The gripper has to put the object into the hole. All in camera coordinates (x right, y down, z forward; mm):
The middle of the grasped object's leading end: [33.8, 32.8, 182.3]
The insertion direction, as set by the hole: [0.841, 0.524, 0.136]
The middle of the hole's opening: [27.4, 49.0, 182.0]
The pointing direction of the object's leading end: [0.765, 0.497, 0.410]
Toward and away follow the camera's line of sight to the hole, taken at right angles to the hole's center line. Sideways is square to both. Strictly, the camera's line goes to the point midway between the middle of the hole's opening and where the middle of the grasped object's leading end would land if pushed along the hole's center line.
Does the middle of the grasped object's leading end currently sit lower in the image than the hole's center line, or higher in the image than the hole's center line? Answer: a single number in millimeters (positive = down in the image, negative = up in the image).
-17.1

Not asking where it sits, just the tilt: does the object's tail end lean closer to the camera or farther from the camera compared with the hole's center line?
Closer

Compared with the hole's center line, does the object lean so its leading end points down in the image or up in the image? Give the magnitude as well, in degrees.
0.7° up

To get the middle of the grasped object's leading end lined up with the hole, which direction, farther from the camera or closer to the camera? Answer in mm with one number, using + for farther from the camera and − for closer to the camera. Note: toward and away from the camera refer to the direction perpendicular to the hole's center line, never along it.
+1.0
